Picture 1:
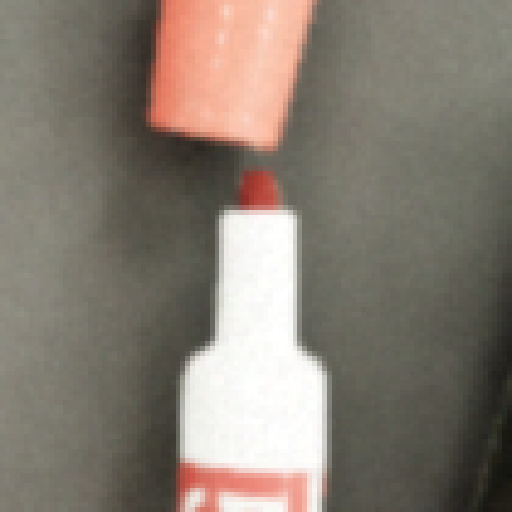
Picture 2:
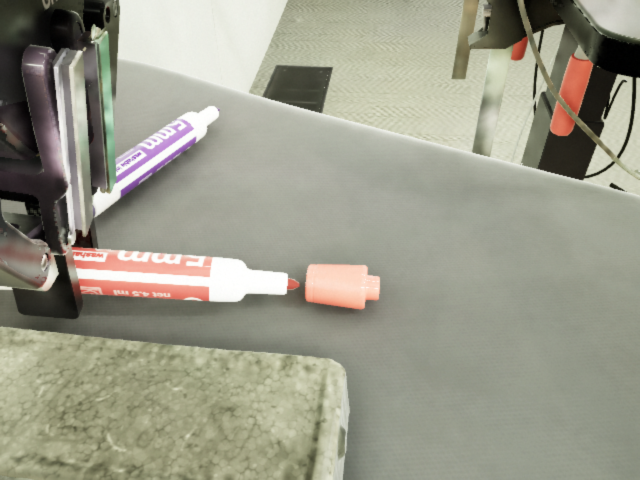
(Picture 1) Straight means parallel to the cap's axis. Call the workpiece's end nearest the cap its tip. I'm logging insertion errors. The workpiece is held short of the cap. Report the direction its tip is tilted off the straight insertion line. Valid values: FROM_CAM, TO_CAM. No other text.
FROM_CAM
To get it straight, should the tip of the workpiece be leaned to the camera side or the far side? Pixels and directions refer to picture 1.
Lean it 7° to the camera side.
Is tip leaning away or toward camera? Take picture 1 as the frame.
away
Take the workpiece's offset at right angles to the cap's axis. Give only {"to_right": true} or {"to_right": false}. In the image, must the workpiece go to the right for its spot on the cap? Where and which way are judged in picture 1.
{"to_right": false}
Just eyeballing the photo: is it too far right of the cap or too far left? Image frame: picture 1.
It's too far right.
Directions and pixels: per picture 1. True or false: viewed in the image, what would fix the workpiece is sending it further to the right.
False
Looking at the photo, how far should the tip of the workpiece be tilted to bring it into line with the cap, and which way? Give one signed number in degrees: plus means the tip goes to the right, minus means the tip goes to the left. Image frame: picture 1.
10°
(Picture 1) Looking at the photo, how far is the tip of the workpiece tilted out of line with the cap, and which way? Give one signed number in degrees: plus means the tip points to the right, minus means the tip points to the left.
-10°
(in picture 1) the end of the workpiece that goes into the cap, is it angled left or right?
left
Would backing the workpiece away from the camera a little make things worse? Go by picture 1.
No
